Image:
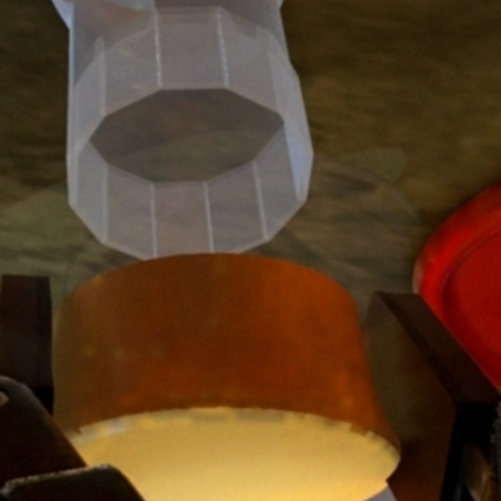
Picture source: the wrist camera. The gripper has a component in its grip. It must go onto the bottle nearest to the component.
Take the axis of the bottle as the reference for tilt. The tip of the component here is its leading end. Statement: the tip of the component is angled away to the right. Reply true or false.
true
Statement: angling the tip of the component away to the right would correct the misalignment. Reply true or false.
false
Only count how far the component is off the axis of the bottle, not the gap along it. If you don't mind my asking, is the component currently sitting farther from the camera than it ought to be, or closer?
farther
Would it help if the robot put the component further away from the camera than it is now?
No
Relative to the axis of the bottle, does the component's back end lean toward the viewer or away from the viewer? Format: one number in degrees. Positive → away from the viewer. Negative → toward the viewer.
+15
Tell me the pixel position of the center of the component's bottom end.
(204, 326)
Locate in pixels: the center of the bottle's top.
(189, 178)
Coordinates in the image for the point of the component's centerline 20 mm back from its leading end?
(209, 453)
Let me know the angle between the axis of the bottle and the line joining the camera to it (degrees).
42°
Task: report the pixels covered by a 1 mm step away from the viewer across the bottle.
4.5
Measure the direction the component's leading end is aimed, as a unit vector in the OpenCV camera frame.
[0.01, -0.88, 0.47]
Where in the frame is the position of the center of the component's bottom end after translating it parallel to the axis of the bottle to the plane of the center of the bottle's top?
(192, 193)
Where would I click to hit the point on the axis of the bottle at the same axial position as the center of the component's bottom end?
(200, 310)
